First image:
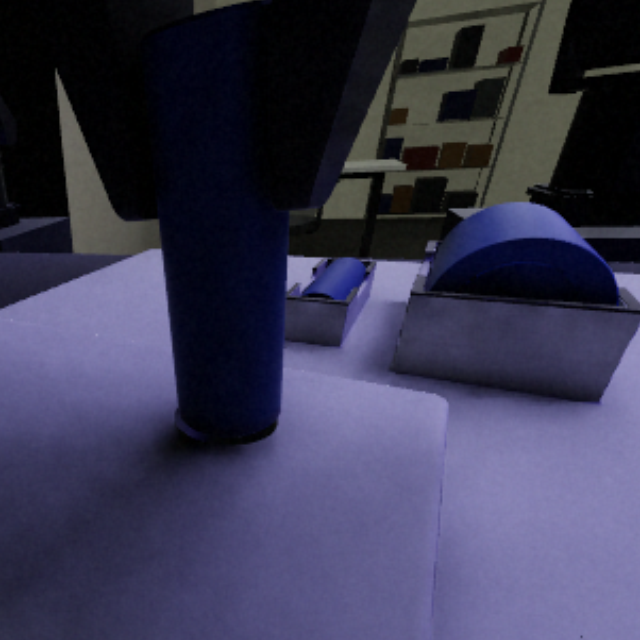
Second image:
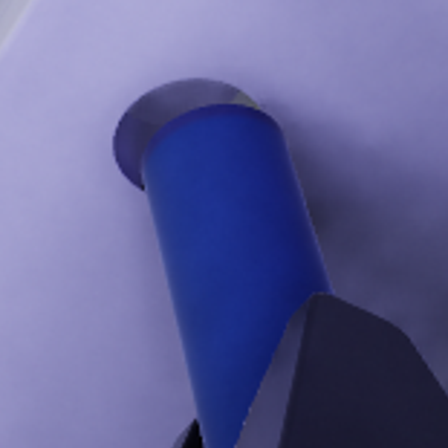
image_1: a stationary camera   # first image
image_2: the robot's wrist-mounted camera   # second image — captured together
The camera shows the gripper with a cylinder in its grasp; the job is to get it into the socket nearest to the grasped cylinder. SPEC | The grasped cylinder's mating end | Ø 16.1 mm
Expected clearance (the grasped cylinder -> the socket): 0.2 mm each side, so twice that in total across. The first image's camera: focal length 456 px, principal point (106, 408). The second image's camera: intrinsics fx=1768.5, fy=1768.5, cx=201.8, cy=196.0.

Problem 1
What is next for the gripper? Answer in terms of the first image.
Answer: Swing the cylinder's back end 5° to the right and 5° away from the viewer, pivoting on its leading end. Move the cylinder 0.6 mm to the left and 2.0 mm away from the viewer. Then slide it straight in.

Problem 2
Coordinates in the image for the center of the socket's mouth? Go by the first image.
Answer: (224, 416)

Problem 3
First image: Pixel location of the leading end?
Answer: (228, 409)

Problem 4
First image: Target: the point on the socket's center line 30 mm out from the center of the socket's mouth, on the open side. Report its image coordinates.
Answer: (237, 228)

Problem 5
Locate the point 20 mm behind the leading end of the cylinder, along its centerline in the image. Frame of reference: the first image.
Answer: (224, 290)

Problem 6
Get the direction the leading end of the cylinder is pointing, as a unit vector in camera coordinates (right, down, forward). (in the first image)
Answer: [0.17, 0.83, 0.53]

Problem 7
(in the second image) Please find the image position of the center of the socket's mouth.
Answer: (190, 142)

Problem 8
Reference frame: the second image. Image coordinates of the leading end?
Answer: (212, 155)

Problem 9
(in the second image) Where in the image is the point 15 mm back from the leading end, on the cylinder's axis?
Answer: (240, 256)

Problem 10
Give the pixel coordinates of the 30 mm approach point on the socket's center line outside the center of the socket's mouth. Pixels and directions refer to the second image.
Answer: (226, 335)

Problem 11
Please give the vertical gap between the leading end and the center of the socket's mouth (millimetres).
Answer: 2.6

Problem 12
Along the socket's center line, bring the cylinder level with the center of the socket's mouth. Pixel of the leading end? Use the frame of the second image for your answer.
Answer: (209, 140)

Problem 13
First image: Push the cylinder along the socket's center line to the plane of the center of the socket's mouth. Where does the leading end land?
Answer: (227, 422)

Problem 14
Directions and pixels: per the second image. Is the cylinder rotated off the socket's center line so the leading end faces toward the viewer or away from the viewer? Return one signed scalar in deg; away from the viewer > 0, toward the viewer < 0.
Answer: -6

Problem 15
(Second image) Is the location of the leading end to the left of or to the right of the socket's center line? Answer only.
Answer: right
